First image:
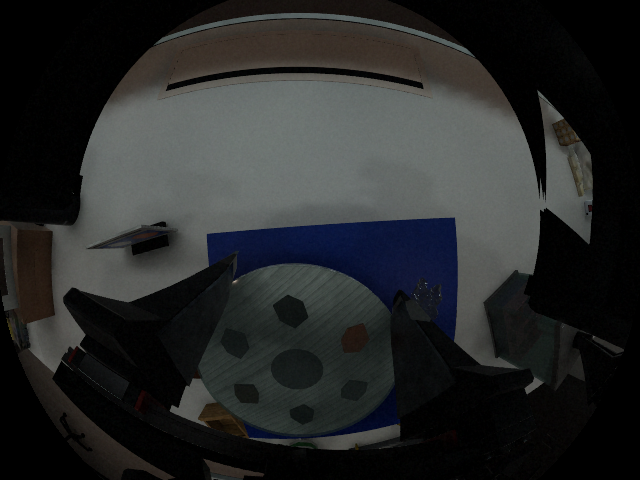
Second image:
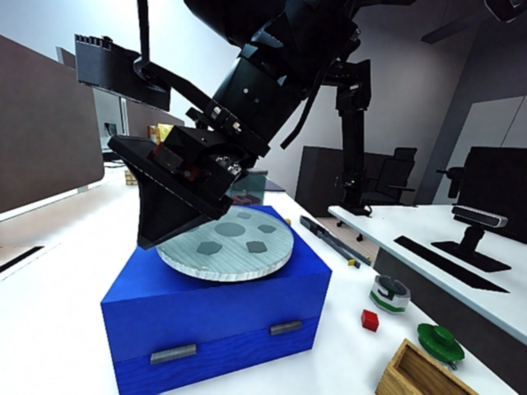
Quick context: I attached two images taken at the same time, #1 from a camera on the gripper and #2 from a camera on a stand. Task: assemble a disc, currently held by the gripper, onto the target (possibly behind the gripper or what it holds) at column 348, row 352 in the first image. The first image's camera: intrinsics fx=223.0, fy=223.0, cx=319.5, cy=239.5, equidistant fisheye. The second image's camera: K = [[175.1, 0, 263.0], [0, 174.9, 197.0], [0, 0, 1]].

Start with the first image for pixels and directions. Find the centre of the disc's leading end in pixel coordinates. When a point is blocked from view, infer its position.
[297, 364]
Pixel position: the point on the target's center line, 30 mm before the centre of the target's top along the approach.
[358, 377]
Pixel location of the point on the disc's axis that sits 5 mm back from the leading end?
[297, 369]
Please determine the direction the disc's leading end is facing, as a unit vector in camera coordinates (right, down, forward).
[-0.07, -0.04, 1.00]
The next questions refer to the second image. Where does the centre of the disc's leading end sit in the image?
[229, 234]
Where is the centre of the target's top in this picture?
[227, 230]
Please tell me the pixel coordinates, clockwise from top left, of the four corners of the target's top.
[163, 205], [271, 205], [333, 271], [98, 303]
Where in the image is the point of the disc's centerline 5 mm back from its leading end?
[230, 230]
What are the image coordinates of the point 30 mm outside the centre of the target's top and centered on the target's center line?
[228, 206]
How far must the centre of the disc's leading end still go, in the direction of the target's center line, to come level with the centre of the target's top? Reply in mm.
12.4 mm
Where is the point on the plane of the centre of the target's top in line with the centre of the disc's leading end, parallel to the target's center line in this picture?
[228, 245]
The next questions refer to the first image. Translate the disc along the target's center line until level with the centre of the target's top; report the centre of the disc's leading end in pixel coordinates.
[297, 355]
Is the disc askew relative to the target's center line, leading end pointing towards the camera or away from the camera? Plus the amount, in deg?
3° towards
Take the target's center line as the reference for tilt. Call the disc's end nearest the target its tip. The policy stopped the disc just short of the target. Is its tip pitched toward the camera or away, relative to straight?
Its tip is pitched toward the camera.
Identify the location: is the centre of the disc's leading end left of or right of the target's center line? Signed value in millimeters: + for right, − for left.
-32.6
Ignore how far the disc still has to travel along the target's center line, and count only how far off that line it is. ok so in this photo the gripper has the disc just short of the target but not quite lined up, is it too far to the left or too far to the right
too far to the left
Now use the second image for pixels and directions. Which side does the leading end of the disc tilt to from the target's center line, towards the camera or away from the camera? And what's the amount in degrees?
0°
